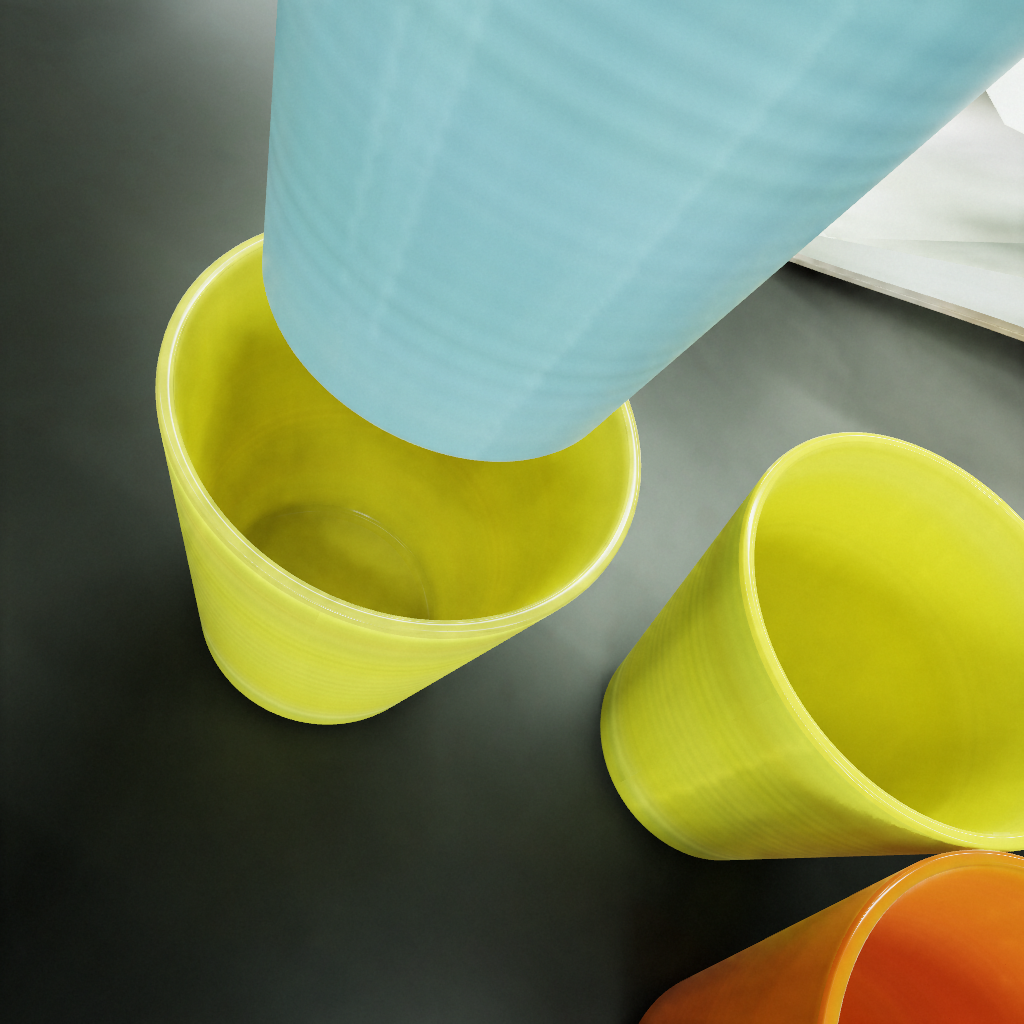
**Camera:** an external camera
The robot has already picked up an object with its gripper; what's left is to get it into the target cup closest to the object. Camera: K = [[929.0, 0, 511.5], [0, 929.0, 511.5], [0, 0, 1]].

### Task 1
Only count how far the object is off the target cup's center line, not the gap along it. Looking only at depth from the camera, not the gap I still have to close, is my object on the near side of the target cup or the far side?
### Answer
It's on the far side.

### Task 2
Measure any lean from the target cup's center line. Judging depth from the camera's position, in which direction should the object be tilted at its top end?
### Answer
Toward the camera's position

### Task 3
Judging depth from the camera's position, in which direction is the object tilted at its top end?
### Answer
Away from the camera's position

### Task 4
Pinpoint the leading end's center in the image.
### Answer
x=449, y=311

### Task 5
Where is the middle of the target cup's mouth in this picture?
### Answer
x=420, y=402

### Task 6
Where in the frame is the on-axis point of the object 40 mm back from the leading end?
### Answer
x=570, y=74

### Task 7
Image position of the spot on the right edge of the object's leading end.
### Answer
x=610, y=396

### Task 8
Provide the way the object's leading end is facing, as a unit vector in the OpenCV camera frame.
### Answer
[-0.40, 0.52, 0.76]

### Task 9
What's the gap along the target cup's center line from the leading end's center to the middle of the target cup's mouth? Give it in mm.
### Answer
15.1 mm

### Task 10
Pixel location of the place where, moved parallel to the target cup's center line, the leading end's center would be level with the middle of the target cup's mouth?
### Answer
x=421, y=373

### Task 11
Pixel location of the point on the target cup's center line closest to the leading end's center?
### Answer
x=448, y=342

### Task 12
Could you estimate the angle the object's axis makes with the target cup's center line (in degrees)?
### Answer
5°

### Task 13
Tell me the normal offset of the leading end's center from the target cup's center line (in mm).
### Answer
5.8 mm
